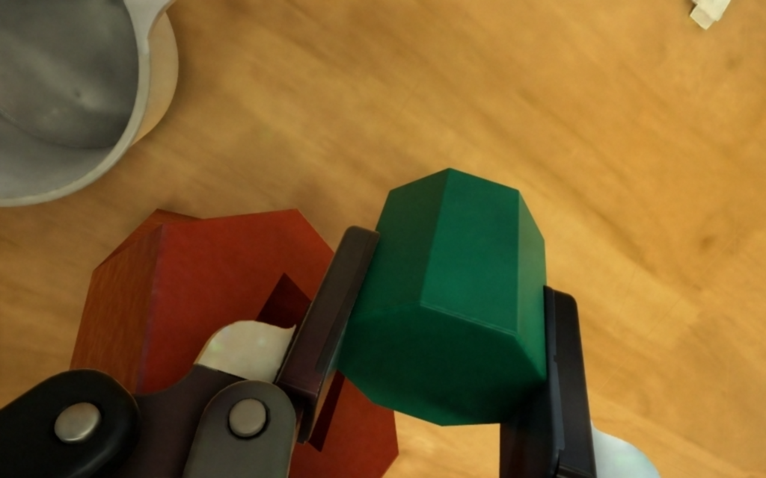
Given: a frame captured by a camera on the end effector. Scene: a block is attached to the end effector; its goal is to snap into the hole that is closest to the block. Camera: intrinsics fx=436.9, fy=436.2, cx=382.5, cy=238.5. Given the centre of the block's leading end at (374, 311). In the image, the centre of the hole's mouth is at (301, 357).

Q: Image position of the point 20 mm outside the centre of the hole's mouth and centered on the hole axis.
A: (352, 339)
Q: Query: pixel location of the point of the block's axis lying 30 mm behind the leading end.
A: (497, 285)
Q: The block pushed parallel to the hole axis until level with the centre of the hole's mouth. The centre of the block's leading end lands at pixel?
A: (260, 353)
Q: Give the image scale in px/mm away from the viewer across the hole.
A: 2.3
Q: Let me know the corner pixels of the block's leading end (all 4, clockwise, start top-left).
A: (373, 230), (409, 278), (375, 408), (325, 359)
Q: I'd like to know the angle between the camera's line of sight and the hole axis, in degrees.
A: 47.1°
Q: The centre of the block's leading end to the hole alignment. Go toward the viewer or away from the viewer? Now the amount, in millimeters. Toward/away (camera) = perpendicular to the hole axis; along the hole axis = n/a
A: away, 14.8 mm
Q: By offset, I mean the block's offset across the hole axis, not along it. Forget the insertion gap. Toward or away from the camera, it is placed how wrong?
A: Too much toward the camera
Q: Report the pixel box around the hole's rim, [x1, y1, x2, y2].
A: [225, 271, 354, 453]
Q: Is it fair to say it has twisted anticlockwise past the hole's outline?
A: Yes
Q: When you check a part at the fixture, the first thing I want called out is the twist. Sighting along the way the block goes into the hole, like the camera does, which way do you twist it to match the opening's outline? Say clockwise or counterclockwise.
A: clockwise
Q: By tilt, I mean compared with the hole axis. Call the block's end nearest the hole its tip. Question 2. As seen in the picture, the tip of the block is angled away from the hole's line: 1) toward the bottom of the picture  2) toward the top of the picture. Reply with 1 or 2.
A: 2
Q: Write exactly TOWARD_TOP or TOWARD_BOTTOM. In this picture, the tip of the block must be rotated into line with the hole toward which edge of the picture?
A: TOWARD_BOTTOM
